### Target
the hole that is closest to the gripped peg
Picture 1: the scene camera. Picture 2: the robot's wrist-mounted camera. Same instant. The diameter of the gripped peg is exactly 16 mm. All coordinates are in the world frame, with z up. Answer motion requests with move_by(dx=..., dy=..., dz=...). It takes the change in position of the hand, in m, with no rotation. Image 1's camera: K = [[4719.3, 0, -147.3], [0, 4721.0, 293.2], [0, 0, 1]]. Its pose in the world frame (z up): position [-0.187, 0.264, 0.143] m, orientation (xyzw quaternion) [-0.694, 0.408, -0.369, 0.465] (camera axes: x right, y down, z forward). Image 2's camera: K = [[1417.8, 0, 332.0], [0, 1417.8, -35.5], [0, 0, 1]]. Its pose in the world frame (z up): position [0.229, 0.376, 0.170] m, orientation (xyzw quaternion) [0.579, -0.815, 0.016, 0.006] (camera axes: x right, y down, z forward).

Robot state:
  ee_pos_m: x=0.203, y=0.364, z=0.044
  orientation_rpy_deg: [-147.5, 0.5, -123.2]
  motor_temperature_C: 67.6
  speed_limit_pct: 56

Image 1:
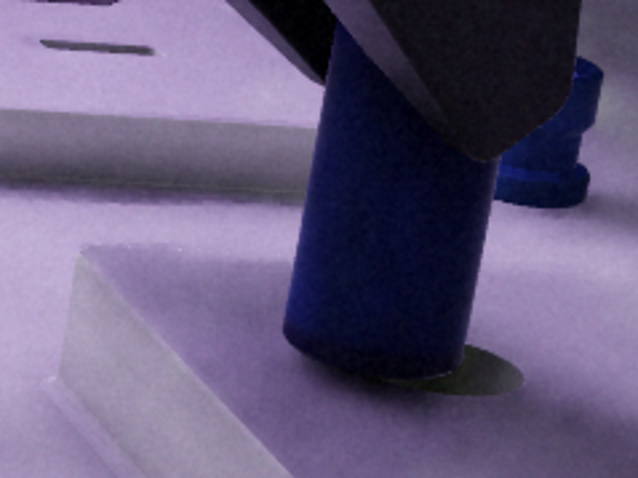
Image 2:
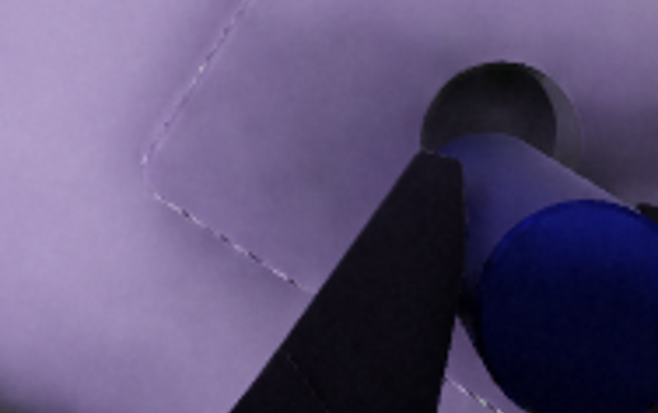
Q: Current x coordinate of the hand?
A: 0.203 m

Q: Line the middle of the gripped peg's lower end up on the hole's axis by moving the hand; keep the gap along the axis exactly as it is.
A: move_by(dx=0.006, dy=-0.004, dz=0.000)
